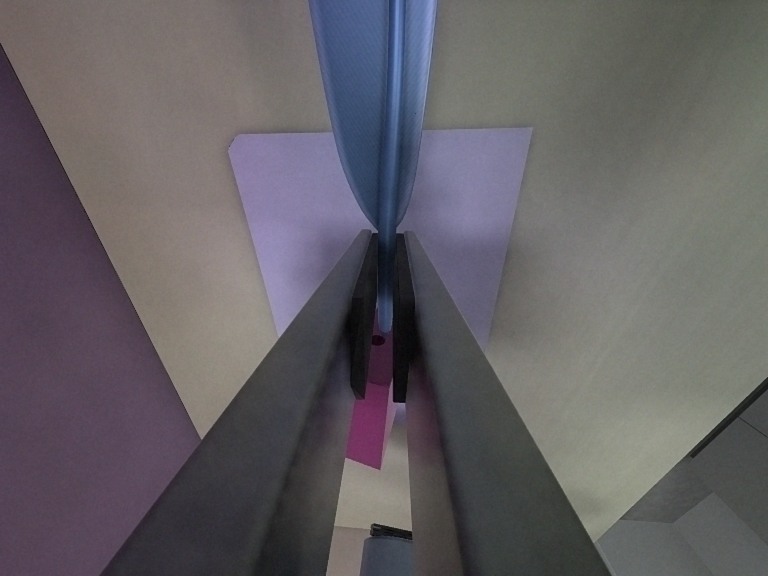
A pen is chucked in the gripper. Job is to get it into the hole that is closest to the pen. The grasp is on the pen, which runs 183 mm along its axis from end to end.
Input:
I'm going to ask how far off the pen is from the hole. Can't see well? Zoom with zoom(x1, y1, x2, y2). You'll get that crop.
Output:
zoom(330, 270, 430, 370)
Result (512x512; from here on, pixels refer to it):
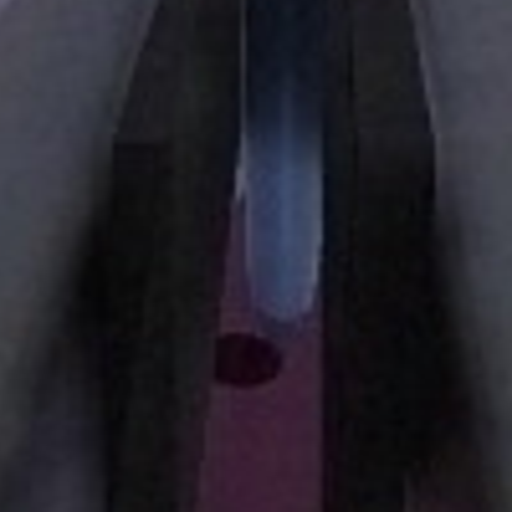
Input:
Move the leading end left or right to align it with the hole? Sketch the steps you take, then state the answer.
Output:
Leading end at x=280, y=358, hole at x=240, y=359
Gap along the axis ≈ 2.6 mm
Pushed straight in, it lands at x=278, y=378
Its miss has a component of 40.1 px right
Scale that way ≈ 9.82 px/mm
Offset = 40.1 / 9.82 = 4.1 mm
Answer: Left
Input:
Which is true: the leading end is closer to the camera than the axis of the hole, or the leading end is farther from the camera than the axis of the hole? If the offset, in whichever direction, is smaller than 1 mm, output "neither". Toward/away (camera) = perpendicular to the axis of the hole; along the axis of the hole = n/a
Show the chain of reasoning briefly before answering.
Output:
Leading end at x=280, y=358, hole at x=240, y=359
Gap along the axis ≈ 2.6 mm
Pushed straight in, it lands at x=278, y=378
Its miss has a component of 16.0 px closer to the camera
Scale that way ≈ 6.38 px/mm
Offset = 16.0 / 6.38 = 2.5 mm
Answer: Closer
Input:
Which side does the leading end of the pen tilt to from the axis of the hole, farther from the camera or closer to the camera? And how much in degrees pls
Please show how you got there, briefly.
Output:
Leading end at x=280, y=358
30 mm back along its center line: x=280, y=126
If it were straight, that would be at x=304, y=89
The difference has a component of 31.9 px closer to the camera
At about 5.21 px/mm, that's 31.9 / 5.21 = 6.1 mm
Its back end leans asin(6.1 / 30) = 12° that way, so its leading end points farther from the camera
Answer: 12 deg farther
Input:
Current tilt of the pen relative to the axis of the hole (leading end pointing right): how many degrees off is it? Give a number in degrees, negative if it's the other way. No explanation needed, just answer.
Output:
4
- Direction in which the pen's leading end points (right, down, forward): [0.00, 0.79, 0.61]
